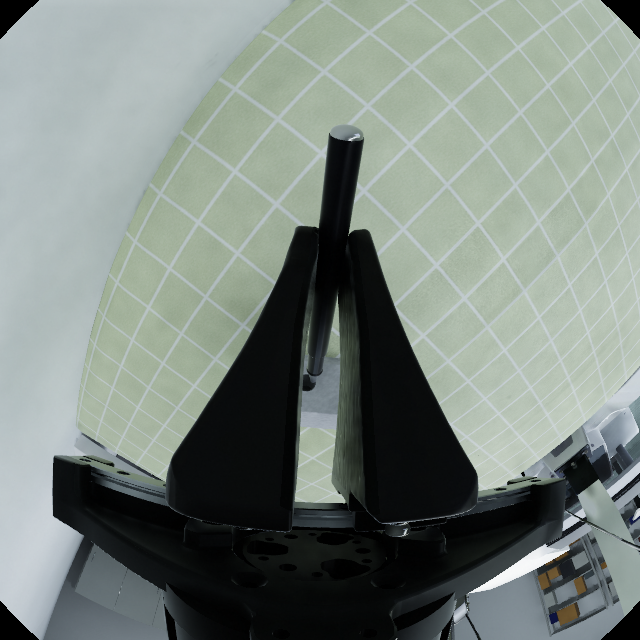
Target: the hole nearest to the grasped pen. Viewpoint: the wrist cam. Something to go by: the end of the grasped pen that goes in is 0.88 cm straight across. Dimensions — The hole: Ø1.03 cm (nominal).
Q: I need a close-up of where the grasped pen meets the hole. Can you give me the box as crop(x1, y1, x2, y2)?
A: crop(260, 320, 360, 420)
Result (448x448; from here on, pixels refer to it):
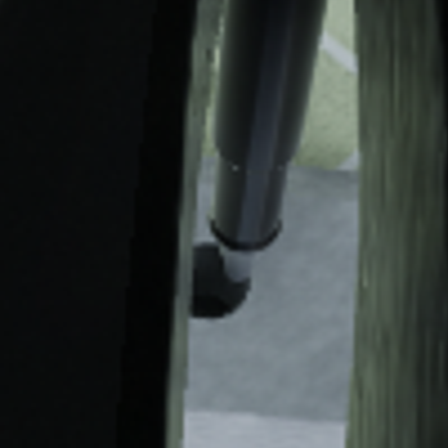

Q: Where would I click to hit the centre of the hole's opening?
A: (208, 280)

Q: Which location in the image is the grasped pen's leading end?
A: (238, 270)

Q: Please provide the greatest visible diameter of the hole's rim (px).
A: 76 px

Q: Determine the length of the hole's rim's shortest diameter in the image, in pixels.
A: 70 px

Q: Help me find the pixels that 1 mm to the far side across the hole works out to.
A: 6.8

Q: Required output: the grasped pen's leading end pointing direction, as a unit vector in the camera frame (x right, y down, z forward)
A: [-0.07, 0.57, 0.82]

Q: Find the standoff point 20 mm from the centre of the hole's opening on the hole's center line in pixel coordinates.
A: (215, 220)

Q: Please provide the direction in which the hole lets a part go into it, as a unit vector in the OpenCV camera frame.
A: [-0.08, 0.56, 0.83]

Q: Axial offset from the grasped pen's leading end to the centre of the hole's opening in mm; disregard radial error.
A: 11.6 mm

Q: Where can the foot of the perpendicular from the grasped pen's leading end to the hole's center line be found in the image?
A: (212, 247)

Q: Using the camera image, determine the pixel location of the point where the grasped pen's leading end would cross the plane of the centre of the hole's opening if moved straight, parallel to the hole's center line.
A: (232, 302)

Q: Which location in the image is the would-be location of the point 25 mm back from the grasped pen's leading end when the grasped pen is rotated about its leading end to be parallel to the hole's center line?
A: (252, 184)

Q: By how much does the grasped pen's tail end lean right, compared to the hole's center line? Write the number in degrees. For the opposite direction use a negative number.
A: -1

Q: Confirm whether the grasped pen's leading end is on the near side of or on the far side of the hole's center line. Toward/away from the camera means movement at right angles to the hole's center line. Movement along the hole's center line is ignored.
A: Near side

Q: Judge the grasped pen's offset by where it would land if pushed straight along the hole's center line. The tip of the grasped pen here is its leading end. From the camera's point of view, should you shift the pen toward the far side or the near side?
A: The far side

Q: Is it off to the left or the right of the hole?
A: right

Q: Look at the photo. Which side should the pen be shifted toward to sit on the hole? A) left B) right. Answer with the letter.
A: A
